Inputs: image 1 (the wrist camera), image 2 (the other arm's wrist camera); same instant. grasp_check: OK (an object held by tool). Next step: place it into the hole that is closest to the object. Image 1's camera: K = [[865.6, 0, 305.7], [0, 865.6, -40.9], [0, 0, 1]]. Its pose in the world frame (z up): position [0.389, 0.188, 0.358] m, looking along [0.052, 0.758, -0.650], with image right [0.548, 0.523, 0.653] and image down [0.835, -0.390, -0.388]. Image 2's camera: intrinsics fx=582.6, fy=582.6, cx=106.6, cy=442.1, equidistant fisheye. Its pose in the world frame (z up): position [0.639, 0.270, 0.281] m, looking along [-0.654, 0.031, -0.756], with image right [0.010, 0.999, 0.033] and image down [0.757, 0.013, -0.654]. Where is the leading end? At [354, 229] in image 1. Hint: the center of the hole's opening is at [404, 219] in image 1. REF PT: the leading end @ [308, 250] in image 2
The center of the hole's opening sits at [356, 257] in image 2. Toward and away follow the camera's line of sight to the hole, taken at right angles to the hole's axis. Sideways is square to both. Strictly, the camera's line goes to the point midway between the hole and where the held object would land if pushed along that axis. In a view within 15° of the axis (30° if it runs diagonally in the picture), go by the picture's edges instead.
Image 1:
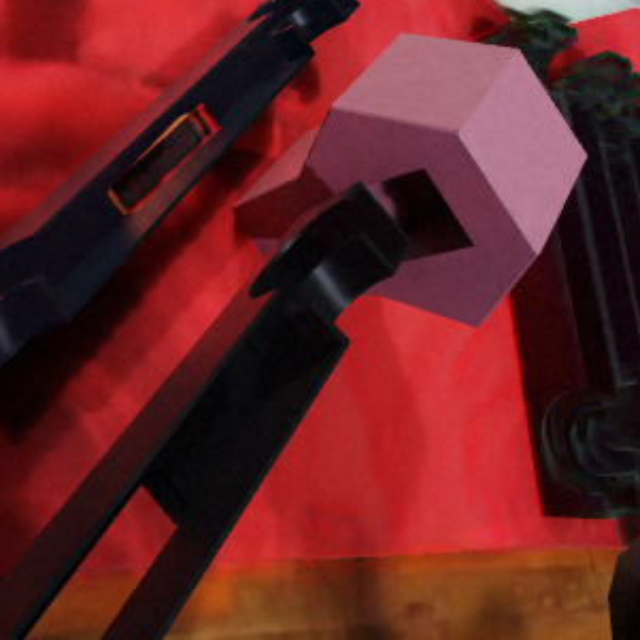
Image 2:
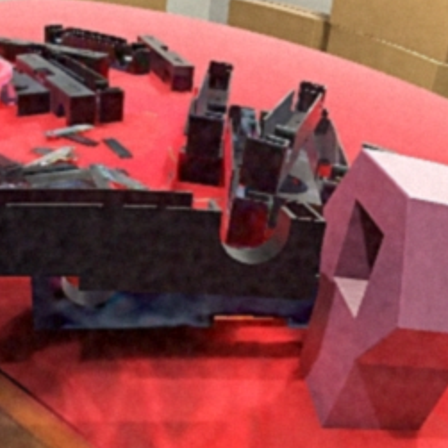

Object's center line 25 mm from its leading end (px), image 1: [307, 293]
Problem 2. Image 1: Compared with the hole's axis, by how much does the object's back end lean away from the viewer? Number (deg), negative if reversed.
0
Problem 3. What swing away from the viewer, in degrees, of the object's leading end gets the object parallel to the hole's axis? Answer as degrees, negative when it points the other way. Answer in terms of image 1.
0
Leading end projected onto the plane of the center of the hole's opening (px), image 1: [378, 197]
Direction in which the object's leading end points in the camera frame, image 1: [0.51, -0.40, 0.76]
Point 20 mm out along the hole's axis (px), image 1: [371, 266]
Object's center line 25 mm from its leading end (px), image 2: [239, 244]
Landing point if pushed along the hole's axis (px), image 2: [345, 254]
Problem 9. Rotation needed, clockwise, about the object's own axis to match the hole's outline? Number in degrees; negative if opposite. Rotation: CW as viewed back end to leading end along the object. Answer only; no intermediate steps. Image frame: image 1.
9
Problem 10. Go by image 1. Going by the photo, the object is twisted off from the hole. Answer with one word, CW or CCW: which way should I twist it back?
CW
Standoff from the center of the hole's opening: 14.3 mm
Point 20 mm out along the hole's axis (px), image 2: [302, 251]
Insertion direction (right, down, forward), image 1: [0.52, -0.39, 0.76]
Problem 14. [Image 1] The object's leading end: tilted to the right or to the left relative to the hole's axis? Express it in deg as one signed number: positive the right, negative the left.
-1
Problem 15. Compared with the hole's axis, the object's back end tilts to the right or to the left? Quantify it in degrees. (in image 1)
1° right
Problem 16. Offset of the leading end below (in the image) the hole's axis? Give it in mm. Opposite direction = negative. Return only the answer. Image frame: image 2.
-0.5
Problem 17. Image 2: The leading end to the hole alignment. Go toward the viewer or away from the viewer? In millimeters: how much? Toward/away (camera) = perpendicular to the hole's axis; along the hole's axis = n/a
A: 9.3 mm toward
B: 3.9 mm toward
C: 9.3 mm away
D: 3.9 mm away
A
